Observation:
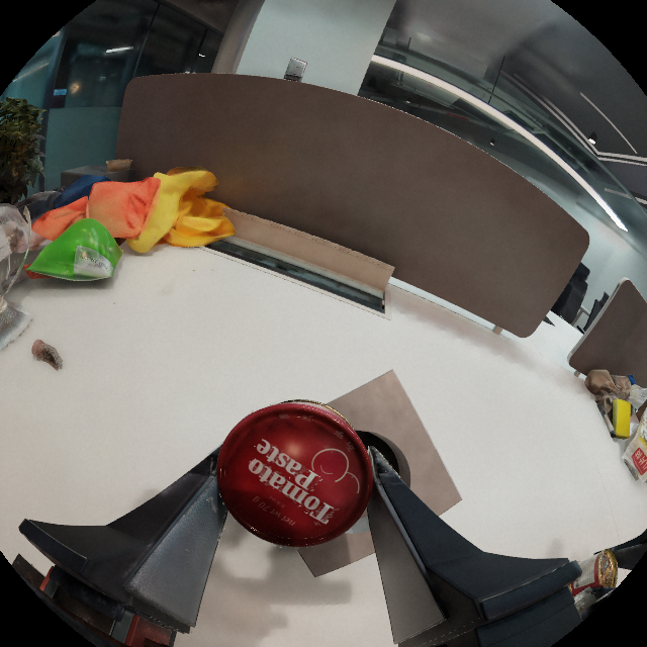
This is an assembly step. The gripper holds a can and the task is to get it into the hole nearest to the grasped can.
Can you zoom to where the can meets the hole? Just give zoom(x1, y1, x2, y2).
zoom(160, 277, 530, 647)
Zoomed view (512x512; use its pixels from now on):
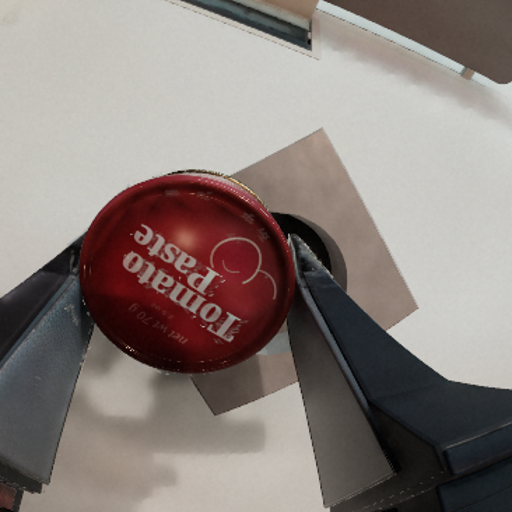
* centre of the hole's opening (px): [274, 285]
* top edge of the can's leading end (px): [196, 169]
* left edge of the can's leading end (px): [115, 245]
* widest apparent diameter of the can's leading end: 164 px
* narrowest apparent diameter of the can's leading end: 153 px
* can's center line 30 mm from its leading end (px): [186, 274]
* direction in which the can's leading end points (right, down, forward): [0.00, 0.27, 0.96]
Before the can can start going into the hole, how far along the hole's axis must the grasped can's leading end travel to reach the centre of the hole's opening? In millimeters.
Hard to tell when looking along the axis: about 2 to 18 mm. A look from the side would settle it.
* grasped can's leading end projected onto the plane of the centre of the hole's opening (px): [199, 245]
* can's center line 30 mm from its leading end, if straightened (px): [186, 262]
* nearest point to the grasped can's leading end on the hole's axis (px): [279, 294]
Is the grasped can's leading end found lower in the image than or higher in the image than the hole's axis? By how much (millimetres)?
higher, 15.7 mm
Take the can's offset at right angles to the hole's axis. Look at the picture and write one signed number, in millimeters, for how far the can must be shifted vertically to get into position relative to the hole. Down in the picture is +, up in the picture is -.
+15.7 mm
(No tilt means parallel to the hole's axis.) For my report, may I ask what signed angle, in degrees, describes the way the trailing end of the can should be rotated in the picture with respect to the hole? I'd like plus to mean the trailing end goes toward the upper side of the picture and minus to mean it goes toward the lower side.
+6°
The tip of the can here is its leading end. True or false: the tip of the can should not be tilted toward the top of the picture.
True
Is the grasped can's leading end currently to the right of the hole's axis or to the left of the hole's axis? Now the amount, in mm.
left, 27.2 mm
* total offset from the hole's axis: 31.4 mm
